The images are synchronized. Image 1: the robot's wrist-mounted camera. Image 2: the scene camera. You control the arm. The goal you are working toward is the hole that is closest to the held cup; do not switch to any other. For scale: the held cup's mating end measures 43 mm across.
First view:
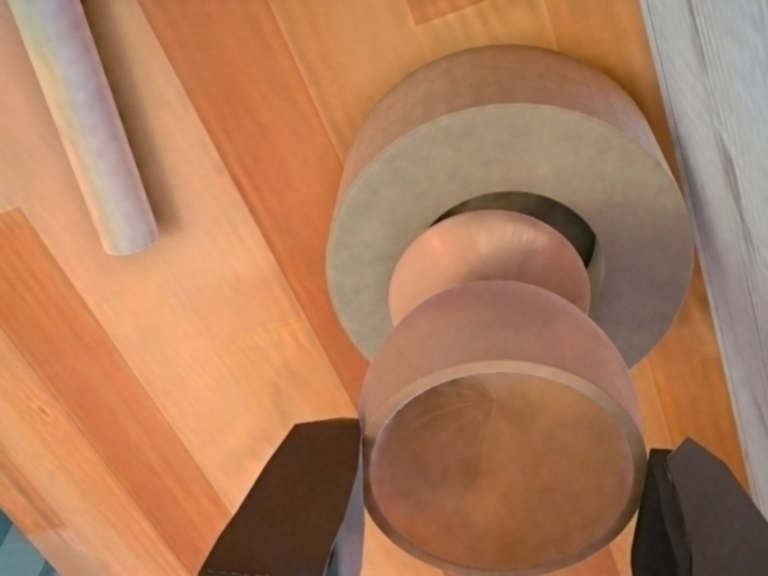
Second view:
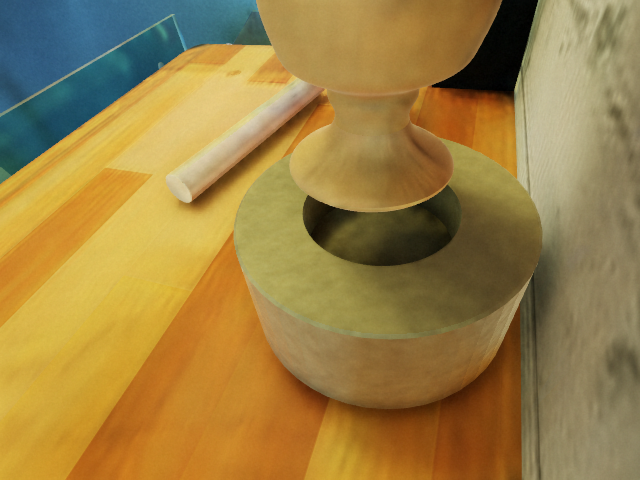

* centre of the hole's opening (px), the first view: (506, 276)
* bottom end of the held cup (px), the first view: (488, 296)
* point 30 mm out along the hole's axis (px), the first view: (514, 358)
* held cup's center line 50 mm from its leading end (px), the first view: (497, 447)
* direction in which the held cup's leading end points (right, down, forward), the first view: [0.07, -0.50, 0.86]
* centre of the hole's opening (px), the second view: (379, 206)
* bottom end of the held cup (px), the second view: (369, 166)
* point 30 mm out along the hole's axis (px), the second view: (382, 106)
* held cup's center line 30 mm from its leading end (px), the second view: (374, 48)
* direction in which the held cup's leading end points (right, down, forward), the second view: [0.05, 0.74, 0.67]
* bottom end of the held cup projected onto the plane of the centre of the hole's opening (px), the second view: (369, 197)
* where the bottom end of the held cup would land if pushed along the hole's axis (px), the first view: (486, 269)

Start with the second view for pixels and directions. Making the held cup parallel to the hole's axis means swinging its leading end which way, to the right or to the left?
right

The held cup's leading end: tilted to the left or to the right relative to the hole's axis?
left

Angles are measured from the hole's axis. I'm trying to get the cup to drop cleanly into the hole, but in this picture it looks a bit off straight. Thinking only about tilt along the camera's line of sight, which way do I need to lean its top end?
Toward the camera

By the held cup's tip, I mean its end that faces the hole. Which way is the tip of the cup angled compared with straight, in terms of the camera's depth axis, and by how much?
Toward the camera, 3°

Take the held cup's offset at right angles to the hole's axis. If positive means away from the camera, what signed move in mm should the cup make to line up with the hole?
-4 mm

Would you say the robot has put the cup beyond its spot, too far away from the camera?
Yes

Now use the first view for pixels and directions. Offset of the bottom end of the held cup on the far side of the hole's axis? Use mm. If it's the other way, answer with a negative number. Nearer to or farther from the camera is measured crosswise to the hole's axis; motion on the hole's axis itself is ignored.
-2

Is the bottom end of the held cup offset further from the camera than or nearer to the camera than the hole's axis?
nearer
